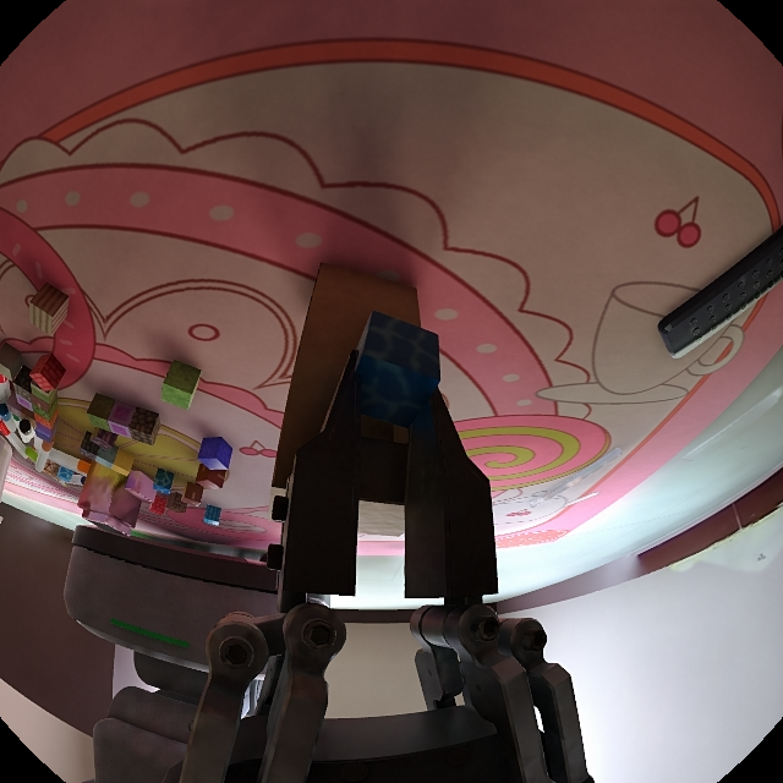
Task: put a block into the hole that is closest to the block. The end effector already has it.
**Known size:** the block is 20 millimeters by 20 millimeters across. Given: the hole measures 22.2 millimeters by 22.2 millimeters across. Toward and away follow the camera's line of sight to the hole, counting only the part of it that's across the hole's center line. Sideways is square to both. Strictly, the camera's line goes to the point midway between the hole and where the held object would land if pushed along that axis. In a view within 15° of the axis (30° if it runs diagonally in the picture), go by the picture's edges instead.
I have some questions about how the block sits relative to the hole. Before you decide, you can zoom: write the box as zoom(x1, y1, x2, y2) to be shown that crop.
zoom(260, 320, 440, 500)
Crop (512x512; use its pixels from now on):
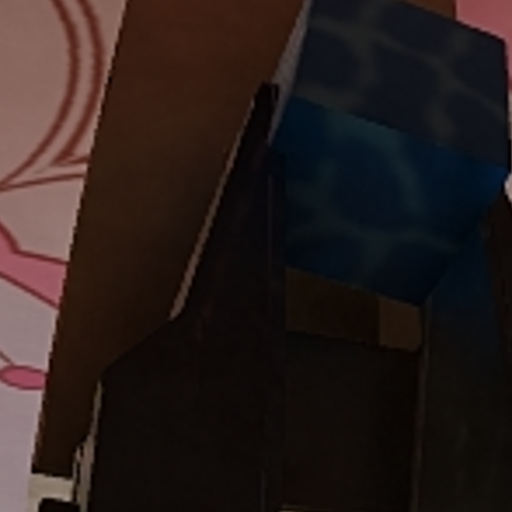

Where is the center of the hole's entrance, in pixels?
[319, 244]

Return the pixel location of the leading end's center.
[335, 208]

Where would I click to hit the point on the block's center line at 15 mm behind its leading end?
[390, 102]

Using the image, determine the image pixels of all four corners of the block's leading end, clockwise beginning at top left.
[257, 115], [429, 173], [422, 312], [223, 250]

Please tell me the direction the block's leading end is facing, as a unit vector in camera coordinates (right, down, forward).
[-0.36, 0.65, 0.67]

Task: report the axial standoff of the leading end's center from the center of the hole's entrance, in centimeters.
0.61

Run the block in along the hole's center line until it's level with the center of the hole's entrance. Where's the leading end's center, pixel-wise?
[317, 242]

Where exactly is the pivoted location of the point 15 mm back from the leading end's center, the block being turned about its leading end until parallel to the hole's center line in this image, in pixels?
[387, 111]

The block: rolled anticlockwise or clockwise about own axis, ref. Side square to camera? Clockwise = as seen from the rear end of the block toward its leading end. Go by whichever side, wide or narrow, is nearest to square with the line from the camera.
Anticlockwise

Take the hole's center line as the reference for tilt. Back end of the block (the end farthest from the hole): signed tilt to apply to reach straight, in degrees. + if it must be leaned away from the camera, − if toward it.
-5.4°

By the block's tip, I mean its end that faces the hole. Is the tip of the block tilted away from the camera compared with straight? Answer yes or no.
no

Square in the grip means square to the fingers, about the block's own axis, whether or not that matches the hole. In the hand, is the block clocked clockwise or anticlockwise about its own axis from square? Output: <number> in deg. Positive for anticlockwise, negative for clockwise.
-8.1

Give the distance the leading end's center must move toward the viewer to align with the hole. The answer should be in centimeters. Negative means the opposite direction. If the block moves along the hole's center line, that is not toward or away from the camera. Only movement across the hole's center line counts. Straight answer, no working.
0.01

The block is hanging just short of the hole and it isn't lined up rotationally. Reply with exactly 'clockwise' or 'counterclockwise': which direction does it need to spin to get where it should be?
counterclockwise

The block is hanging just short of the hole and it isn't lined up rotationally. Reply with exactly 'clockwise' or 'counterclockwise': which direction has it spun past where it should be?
clockwise
